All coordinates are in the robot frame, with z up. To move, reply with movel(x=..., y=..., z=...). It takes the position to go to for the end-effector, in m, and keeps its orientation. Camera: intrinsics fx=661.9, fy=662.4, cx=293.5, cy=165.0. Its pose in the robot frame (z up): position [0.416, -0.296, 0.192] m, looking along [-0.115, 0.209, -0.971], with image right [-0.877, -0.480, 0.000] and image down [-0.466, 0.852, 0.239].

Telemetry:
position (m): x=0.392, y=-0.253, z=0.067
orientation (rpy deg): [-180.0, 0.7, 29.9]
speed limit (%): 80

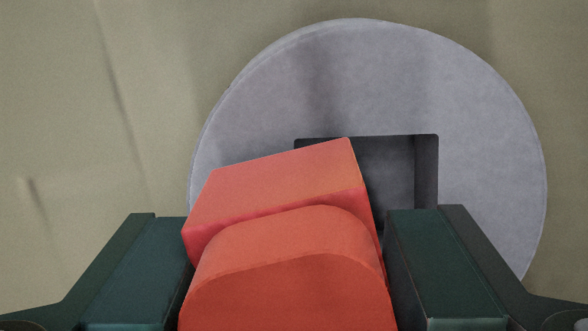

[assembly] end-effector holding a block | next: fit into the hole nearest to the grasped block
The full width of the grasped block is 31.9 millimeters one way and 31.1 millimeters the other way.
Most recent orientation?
[-180.0, 0.7, 29.9]
